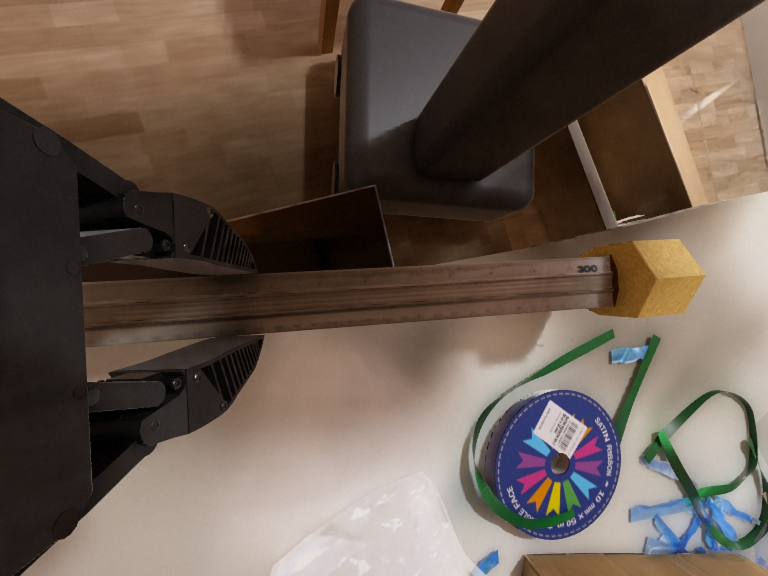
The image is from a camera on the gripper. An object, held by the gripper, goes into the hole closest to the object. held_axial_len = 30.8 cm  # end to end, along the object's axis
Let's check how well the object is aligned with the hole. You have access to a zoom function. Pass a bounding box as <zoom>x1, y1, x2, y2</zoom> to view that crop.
<zoom>460, 160, 700, 400</zoom>
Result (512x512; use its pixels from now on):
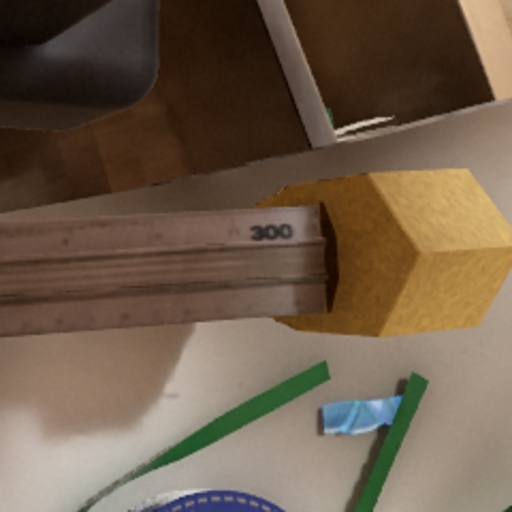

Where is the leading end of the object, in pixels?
(322, 259)

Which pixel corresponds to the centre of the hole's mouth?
(330, 256)

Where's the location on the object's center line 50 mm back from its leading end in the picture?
(168, 268)

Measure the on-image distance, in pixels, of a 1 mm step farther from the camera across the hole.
3.0

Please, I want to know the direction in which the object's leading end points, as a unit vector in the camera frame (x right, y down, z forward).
[0.98, -0.06, 0.17]

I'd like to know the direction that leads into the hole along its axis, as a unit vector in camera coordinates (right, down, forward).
[0.97, -0.07, 0.24]

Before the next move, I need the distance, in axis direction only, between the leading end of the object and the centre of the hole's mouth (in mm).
3.3 mm

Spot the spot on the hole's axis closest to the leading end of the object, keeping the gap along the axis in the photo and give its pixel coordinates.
(321, 257)

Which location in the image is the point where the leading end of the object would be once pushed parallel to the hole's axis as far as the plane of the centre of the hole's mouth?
(331, 258)

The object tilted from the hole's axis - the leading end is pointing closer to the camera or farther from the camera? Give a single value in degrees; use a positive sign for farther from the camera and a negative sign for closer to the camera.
-4

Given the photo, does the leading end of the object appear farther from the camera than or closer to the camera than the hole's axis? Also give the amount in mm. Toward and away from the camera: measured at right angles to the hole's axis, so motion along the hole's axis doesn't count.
closer, 0.4 mm

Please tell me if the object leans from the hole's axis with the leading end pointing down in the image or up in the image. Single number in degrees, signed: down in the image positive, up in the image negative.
1

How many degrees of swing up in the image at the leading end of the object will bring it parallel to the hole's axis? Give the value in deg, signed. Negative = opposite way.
1
